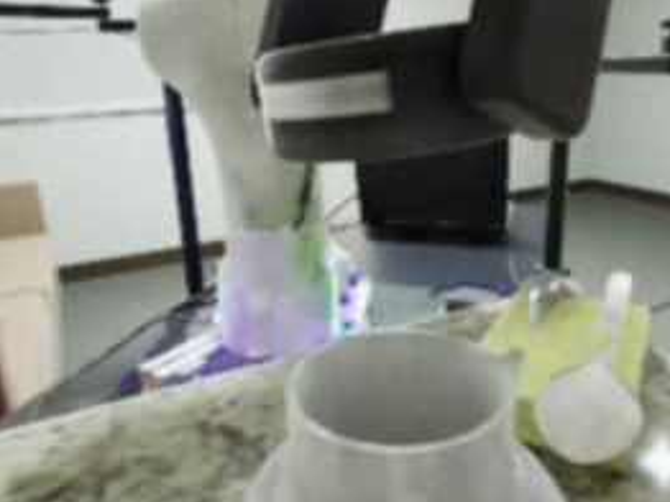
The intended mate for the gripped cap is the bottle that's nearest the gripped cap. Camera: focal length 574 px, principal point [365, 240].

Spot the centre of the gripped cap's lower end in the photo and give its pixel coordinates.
[400, 134]

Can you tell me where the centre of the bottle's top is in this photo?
[398, 379]

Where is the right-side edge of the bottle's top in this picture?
[514, 378]

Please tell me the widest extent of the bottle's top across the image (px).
232

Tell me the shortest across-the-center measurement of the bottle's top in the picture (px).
124

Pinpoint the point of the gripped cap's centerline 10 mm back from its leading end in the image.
[392, 67]

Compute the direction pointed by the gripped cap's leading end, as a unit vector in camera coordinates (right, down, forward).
[0.14, 0.94, 0.31]

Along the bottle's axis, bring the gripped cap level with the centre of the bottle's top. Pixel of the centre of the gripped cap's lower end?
[403, 319]

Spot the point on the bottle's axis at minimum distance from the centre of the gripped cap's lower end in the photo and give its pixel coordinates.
[393, 154]

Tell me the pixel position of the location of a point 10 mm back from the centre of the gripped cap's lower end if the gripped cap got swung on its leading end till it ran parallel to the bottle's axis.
[399, 67]

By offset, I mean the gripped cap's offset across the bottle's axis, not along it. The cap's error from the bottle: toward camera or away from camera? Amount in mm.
Away from camera, 19 mm.

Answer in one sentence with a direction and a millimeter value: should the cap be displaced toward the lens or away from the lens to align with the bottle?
It should be displaced 19 mm toward the lens.

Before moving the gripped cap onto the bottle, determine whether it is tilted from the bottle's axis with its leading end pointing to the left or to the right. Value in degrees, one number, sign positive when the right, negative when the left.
6

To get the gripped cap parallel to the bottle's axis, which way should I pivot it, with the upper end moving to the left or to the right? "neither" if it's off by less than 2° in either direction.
right
